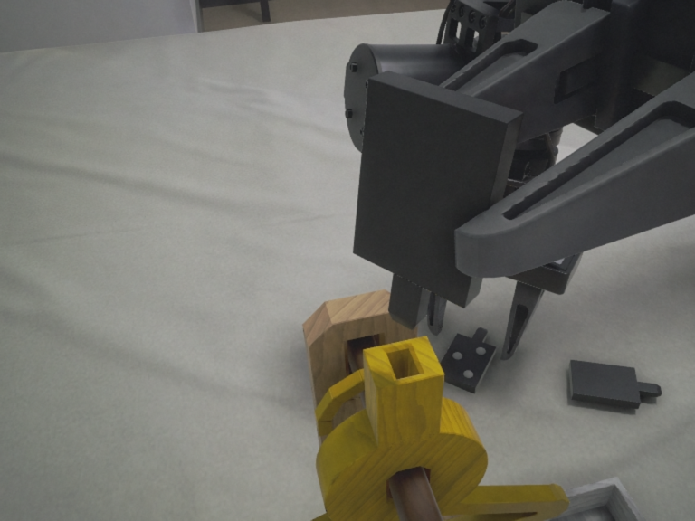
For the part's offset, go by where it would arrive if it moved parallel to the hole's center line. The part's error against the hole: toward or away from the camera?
Toward

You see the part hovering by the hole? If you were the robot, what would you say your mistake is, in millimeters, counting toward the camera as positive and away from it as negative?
+1 mm

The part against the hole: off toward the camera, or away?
toward the camera

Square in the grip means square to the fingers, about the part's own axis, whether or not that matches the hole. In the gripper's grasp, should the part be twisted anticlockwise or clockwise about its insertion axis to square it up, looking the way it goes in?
Clockwise

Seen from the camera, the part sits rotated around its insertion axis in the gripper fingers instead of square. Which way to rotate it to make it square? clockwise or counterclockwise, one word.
clockwise

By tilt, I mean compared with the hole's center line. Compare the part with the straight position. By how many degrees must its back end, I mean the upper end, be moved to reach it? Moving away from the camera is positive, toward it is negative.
-4.5°

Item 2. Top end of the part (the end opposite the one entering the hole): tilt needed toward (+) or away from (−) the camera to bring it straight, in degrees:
4.5°

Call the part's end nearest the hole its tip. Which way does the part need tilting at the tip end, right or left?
Right

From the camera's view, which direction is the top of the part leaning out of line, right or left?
Right

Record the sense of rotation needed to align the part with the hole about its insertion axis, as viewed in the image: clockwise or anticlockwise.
clockwise
